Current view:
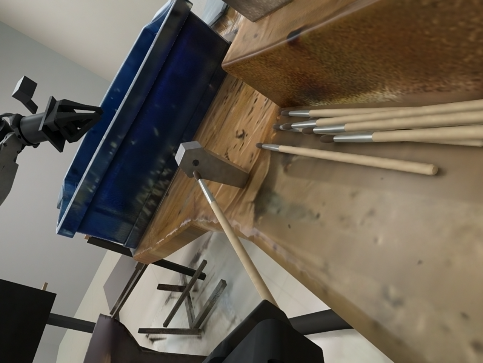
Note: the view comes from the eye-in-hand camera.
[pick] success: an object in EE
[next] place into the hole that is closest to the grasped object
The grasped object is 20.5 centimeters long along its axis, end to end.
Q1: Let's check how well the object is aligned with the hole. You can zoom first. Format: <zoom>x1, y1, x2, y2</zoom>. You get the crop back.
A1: <zoom>150, 120, 250, 220</zoom>
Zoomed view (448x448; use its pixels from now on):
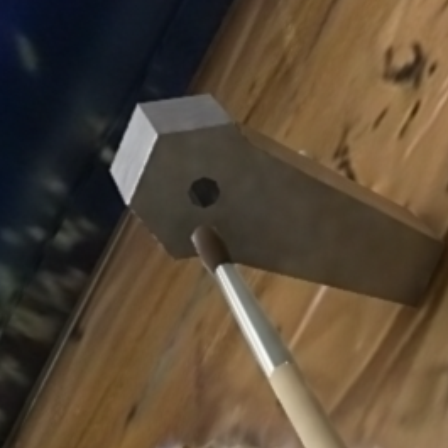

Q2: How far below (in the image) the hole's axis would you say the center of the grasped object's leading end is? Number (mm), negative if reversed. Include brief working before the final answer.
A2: Leading end at (199, 226), hole at (204, 192)
Gap along the axis ≈ 15.8 mm
Pushed straight in, it lands at (185, 204)
Its miss has a component of 10.5 px toward the bottom of the picture
Scale that way ≈ 4.45 px/mm
Offset = 10.5 / 4.45 = 2.4 mm
Answer: 2.4

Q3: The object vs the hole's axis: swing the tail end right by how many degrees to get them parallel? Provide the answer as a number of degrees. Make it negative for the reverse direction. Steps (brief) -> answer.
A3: Leading end at (199, 226)
50 mm back along its center line: (279, 366)
If it were straight, that would be at (250, 310)
The difference has a component of 29.0 px right
At about 5.58 px/mm, that's 29.0 / 5.58 = 5.2 mm
Its tail end leans asin(5.2 / 50) = 6° that way, so its leading end points left
Answer: -6

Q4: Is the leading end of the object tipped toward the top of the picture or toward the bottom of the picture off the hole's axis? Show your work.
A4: Leading end at (199, 226)
50 mm back along its center line: (279, 366)
If it were straight, that would be at (250, 310)
The difference has a component of 62.2 px toward the bottom of the picture
At about 5.23 px/mm, that's 62.2 / 5.23 = 11.9 mm
Its tail end leans asin(11.9 / 50) = 14° that way, so its leading end points toward the top of the picture
Answer: Up

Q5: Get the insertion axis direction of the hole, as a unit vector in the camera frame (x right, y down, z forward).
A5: [-0.31, -0.33, 0.89]

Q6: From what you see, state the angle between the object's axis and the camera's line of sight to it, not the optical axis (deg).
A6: 35

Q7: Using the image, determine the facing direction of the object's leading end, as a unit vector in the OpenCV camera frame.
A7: [-0.40, -0.53, 0.75]

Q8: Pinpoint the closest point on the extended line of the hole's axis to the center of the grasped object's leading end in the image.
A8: (218, 213)
